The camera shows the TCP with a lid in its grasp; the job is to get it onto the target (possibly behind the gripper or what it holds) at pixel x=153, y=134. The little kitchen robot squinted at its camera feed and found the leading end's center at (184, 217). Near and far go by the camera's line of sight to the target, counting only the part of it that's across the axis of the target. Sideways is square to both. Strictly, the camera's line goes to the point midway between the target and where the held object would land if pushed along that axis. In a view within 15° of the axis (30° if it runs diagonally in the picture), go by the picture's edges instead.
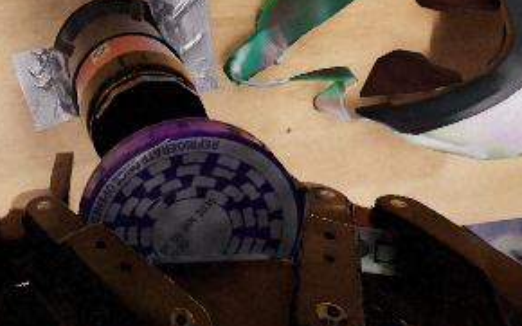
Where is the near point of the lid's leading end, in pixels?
(142, 127)
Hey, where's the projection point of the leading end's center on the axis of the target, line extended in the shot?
(204, 243)
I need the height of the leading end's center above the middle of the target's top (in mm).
75.8
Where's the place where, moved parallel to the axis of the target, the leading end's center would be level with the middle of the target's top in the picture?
(139, 116)
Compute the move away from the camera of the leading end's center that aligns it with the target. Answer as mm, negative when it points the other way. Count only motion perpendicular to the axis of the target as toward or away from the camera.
13.0
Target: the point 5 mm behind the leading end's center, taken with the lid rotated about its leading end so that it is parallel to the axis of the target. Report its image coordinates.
(189, 228)
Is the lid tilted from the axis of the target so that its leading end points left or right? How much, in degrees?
0 degrees
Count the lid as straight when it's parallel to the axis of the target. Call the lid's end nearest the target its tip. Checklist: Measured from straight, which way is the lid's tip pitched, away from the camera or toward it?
The tip is pitched 6° away from the camera.
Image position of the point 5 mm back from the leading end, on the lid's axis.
(188, 227)
